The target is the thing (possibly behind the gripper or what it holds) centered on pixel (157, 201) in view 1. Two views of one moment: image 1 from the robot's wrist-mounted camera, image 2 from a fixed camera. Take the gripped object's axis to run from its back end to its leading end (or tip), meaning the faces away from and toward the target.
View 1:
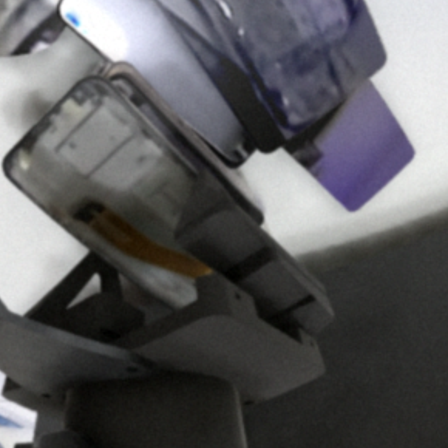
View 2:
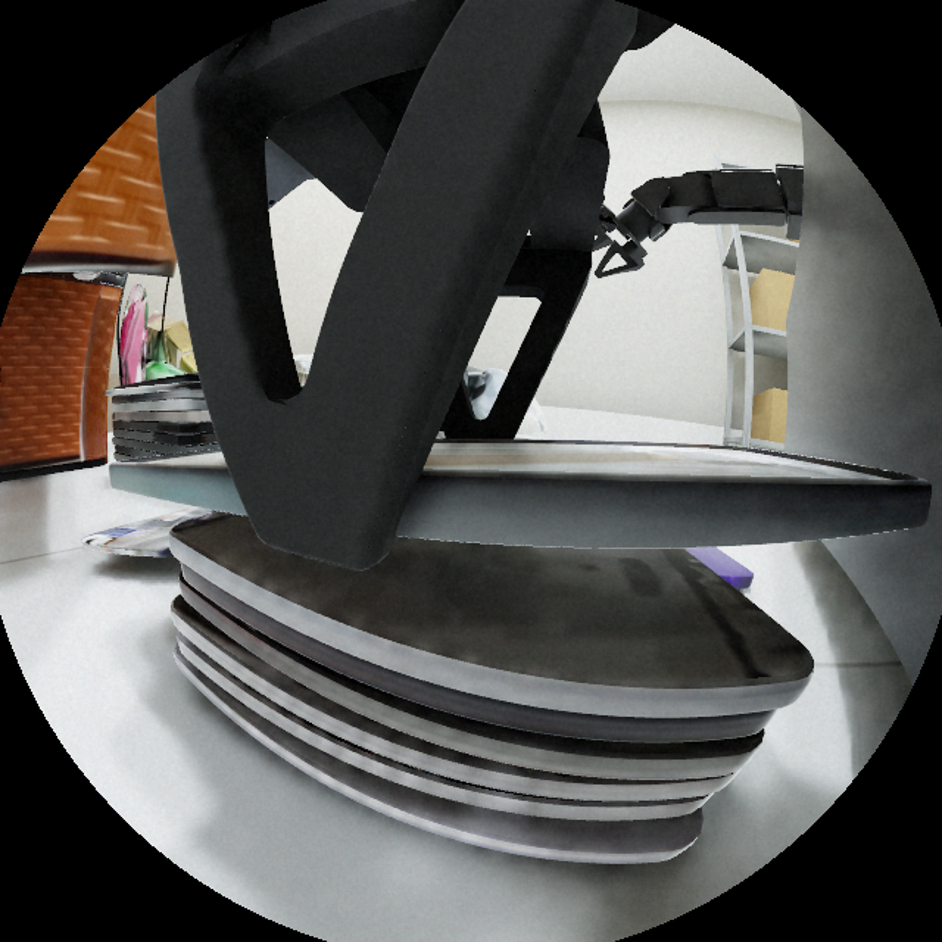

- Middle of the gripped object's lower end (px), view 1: (157, 225)
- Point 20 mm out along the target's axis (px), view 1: (158, 225)
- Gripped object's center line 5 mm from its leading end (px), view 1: (156, 231)
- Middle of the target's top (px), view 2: (439, 542)
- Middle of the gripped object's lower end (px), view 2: (453, 476)
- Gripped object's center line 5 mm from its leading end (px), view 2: (453, 450)
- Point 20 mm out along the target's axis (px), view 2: (446, 451)
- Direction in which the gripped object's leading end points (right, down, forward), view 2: [0.01, 0.99, 0.13]
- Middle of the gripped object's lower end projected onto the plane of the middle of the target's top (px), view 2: (448, 549)
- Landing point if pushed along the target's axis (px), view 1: (156, 207)
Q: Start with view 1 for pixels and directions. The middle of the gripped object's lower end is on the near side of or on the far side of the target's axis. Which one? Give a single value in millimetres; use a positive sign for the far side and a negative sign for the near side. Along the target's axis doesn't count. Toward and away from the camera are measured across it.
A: 4.2
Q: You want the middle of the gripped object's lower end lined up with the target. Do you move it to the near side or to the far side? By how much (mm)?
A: Near side, 4.2 mm
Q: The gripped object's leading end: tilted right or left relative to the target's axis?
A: Right
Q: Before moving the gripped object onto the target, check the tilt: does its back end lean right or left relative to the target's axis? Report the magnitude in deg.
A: Left, 3.6 degrees
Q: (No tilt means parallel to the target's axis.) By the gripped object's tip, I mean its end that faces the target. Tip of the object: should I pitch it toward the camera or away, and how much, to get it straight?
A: Toward, 3.7°
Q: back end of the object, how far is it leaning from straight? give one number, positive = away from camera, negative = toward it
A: -3.7°
